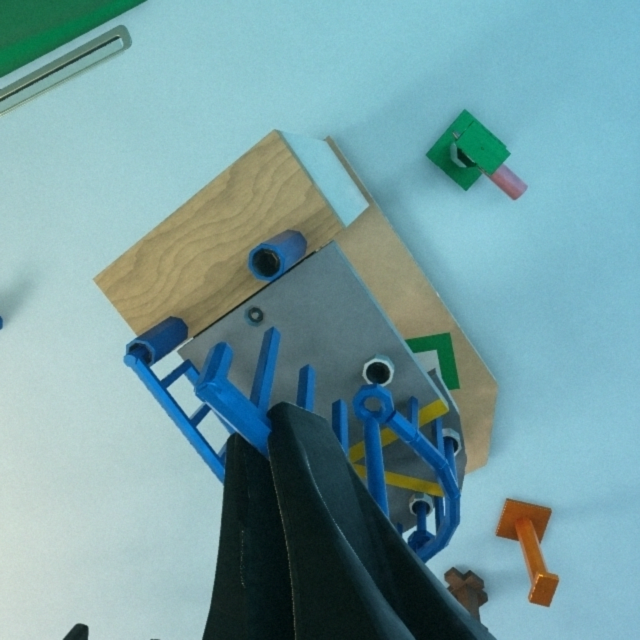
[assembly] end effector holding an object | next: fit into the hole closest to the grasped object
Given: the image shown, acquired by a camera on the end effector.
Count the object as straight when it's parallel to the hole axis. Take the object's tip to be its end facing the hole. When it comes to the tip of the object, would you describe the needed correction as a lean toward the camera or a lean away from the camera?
Away
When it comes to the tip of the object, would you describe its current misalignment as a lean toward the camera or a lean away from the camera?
Toward
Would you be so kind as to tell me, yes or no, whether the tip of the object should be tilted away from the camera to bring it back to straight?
Yes
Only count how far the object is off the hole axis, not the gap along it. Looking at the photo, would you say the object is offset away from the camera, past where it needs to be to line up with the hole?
No
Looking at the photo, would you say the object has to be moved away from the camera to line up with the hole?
Yes
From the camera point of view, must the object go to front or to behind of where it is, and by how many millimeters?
To behind, 2 mm
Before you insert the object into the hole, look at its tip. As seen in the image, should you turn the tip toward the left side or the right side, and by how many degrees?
The right side, 10 degrees
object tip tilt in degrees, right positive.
-10
